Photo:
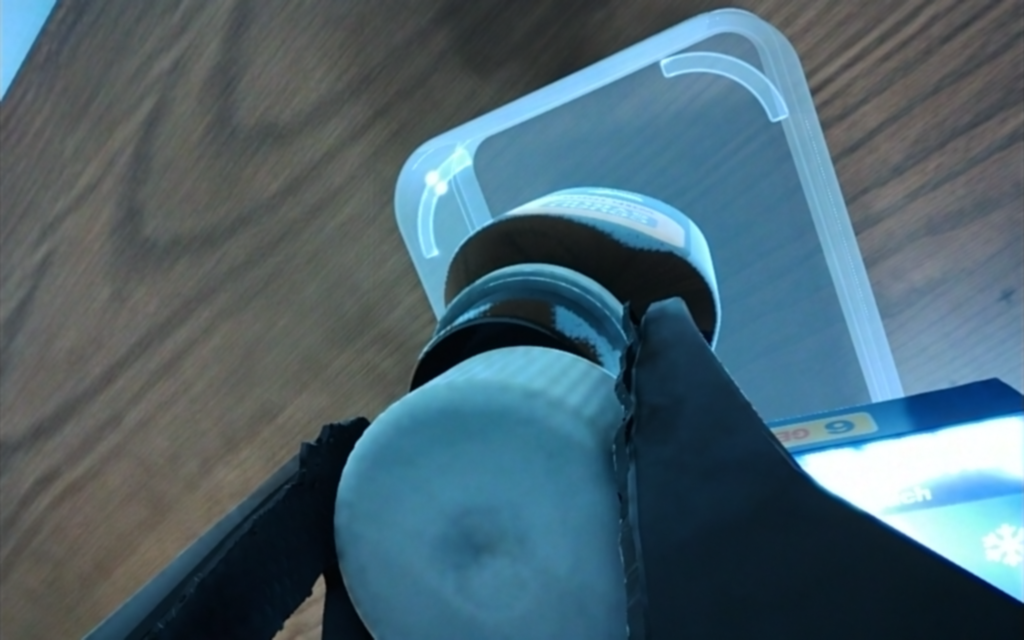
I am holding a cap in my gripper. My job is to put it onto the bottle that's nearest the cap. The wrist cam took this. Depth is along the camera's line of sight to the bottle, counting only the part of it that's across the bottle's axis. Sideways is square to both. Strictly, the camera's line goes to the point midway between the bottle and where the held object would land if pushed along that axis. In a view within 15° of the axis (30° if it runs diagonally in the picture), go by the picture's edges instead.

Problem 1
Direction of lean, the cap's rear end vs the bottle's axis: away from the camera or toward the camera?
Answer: Toward
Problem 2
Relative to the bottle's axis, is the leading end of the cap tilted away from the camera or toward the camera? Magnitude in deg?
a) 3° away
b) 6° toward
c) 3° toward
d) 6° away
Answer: d
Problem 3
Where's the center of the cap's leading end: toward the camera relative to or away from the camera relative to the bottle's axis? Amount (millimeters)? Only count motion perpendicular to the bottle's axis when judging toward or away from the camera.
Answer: 1.5 mm away
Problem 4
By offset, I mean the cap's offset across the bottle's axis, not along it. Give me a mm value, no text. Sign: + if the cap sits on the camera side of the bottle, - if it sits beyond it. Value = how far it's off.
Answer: -1.5
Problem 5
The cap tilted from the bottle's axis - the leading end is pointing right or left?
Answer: Right
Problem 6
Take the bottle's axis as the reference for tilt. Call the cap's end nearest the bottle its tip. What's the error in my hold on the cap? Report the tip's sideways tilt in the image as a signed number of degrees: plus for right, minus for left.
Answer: 5°
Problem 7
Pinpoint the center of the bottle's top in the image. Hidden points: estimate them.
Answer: [504, 422]
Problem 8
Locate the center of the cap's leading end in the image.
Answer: [532, 488]
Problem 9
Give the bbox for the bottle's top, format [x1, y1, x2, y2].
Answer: [403, 317, 614, 518]
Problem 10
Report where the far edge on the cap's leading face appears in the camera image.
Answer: [471, 597]
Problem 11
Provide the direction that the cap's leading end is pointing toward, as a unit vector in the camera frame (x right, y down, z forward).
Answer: [0.29, -0.13, 0.95]
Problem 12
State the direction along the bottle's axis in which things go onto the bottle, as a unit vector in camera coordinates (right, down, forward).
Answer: [0.25, -0.28, 0.93]
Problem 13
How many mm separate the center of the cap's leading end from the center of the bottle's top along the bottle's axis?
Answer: 6.9 mm
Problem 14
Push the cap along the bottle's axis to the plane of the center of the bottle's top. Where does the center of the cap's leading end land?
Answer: [546, 457]
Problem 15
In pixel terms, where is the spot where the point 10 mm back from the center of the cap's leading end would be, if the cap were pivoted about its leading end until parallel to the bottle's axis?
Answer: [508, 544]
